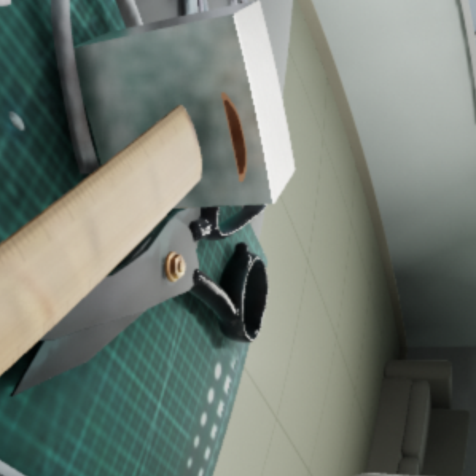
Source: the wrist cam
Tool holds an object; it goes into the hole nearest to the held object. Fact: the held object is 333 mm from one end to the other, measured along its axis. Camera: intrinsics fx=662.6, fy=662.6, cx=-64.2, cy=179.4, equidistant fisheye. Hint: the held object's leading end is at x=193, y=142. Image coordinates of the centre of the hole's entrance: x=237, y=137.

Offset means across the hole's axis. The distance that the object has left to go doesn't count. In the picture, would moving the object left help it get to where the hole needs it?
No
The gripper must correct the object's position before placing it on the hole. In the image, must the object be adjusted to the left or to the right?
To the right
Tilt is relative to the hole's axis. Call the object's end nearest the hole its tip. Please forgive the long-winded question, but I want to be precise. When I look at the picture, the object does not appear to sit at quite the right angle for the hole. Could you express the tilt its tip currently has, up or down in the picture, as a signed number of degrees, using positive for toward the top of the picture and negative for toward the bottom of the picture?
+3°
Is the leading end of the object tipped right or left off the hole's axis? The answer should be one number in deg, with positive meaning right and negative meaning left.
+2
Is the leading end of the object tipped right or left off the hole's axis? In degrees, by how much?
2° right
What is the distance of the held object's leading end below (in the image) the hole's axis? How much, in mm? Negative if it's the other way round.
-1
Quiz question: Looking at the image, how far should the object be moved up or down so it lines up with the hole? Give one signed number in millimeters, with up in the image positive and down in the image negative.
-1 mm
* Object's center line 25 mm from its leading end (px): x=160, y=172
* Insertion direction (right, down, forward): [0.66, -0.37, 0.65]
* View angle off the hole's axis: 26°
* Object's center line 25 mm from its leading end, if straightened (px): x=163, y=169
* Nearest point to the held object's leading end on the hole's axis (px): x=220, y=155
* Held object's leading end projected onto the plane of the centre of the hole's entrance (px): x=212, y=125
